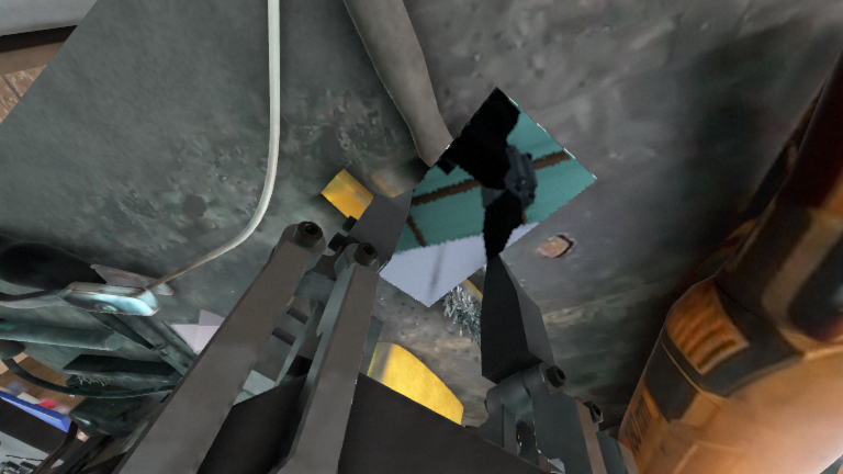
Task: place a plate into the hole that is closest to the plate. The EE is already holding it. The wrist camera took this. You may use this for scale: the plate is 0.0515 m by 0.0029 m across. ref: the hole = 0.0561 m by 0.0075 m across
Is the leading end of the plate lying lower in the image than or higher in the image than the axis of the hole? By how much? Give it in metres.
0.0028 m lower

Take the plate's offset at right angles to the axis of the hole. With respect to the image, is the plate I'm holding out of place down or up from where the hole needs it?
down

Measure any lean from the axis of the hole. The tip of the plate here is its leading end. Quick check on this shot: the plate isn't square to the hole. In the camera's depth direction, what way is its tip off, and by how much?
Away from the camera, 7°

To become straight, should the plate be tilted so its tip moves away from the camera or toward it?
It should be tilted so its tip moves toward the camera.

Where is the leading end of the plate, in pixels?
(394, 283)

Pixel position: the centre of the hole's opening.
(305, 348)

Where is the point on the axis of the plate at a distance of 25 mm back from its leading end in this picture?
(418, 260)

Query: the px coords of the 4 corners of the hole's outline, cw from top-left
(276, 325), (336, 362), (332, 370), (271, 333)

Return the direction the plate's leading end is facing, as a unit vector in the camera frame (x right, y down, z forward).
[-0.57, 0.59, 0.57]

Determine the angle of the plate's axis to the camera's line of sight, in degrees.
44

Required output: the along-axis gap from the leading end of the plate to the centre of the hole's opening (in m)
0.1098

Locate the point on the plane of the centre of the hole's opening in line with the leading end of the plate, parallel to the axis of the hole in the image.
(307, 351)

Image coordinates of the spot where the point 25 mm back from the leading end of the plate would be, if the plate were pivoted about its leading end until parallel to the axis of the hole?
(422, 261)

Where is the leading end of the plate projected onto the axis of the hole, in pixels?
(391, 279)
